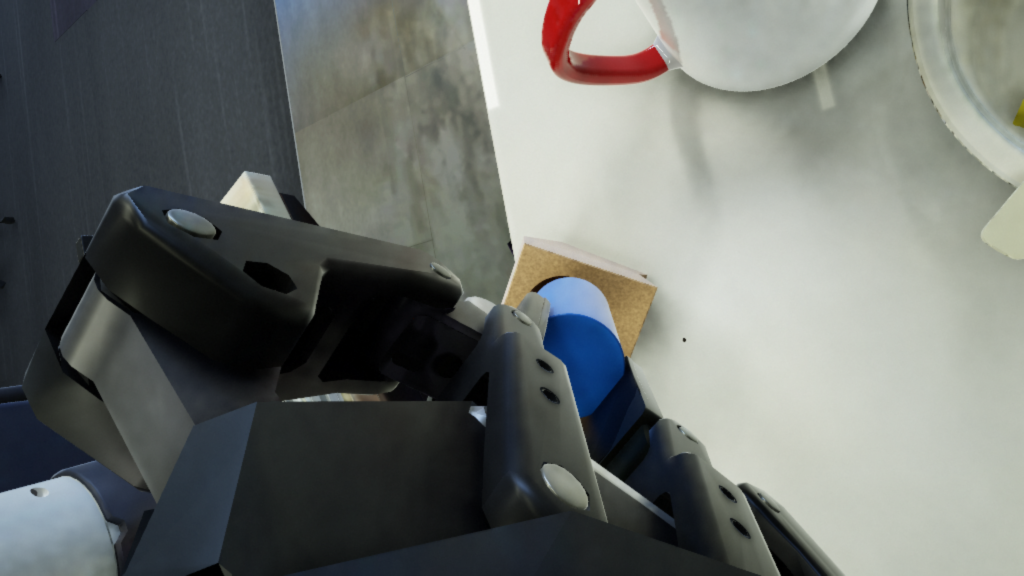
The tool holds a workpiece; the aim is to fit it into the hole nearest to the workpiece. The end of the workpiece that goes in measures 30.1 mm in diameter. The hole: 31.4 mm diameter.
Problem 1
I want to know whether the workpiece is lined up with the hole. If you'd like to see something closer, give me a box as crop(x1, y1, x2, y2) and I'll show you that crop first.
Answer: crop(490, 230, 660, 400)
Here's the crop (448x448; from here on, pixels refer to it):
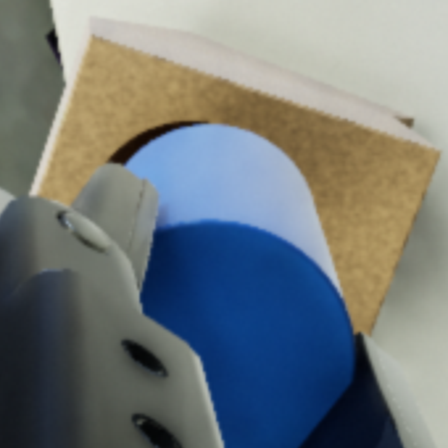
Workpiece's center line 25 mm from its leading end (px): (210, 274)
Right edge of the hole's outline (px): (291, 220)
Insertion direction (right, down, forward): [0.02, -0.18, 0.98]
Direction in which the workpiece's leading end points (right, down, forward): [0.10, -0.19, 0.98]

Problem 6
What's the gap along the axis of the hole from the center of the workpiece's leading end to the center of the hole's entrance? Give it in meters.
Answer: Can't tell exactly when looking along the axis: probably 0.006 to 0.029 m. A look from the side would help.
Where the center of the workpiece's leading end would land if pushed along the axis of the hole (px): (200, 202)
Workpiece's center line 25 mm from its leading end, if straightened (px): (227, 273)

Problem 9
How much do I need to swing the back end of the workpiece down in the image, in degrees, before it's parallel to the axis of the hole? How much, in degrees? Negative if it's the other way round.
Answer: -0.5

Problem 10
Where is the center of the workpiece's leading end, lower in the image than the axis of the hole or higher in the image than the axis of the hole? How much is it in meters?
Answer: 0.003 m higher

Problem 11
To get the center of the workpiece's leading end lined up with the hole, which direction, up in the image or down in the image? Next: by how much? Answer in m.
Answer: 0.003 m down
